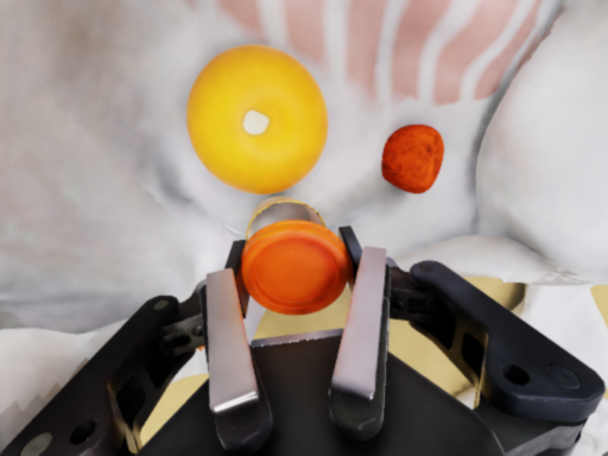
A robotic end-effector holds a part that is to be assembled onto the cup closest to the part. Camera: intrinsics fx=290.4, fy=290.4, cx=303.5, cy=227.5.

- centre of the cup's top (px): (287, 238)
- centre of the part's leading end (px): (295, 266)
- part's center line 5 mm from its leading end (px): (295, 272)
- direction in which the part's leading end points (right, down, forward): [-0.03, -0.44, 0.90]
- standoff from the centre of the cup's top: 0.0242 m
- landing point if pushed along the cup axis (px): (288, 246)
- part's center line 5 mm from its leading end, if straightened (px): (297, 271)
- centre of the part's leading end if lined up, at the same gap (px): (294, 257)
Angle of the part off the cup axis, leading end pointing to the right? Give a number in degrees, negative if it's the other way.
10
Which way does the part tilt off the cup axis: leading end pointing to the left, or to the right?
right
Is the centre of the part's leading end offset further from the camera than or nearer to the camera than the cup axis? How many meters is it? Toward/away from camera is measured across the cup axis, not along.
further, 0.0046 m
